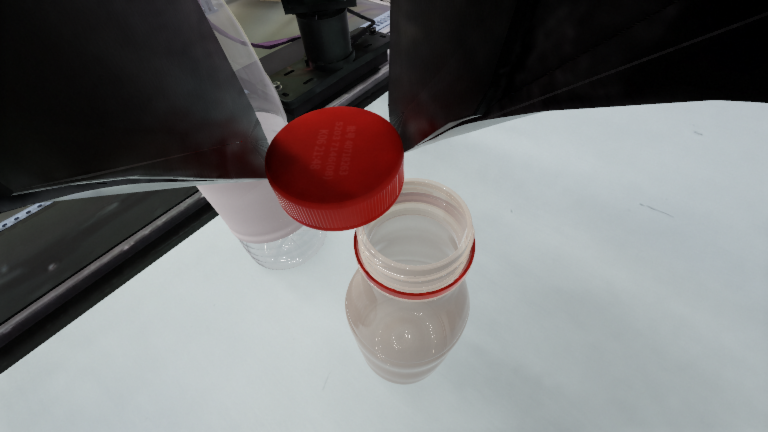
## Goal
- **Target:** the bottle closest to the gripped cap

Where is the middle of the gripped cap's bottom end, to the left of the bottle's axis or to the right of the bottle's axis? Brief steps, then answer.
Bottom at (340, 176), bottle at (414, 218)
Gap along the axis ≈ 6.2 mm
Pushed straight on, it lands at (343, 189)
Its miss has a component of 68.0 px to the left
Scale that way ≈ 3.15 px/mm
Offset = 68.0 / 3.15 = 21.6 mm
=> Left
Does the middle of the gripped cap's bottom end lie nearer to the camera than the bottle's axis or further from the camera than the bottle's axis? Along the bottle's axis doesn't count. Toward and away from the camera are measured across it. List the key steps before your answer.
Bottom at (340, 176), bottle at (414, 218)
Gap along the axis ≈ 6.2 mm
Pushed straight on, it lands at (343, 189)
Its miss has a component of 36.1 px further from the camera
Scale that way ≈ 2.45 px/mm
Offset = 36.1 / 2.45 = 14.7 mm
=> Further
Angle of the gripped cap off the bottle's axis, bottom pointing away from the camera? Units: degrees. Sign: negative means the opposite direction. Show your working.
Bottom at (340, 176)
10 mm back along its center line: (334, 153)
If it were straight, that would be at (334, 152)
The difference has a component of 1.4 px nearer to the camera
At about 2.35 px/mm, that's 1.4 / 2.35 = 0.6 mm
Its top leans asin(0.6 / 10) = 3° that way, so its bottom points further from the camera
=> 3
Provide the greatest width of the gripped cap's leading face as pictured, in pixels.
129 px
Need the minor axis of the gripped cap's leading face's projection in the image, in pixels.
97 px
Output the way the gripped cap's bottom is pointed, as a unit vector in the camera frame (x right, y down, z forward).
[0.04, 0.54, 0.84]
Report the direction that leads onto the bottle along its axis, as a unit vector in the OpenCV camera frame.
[0.05, 0.59, 0.81]
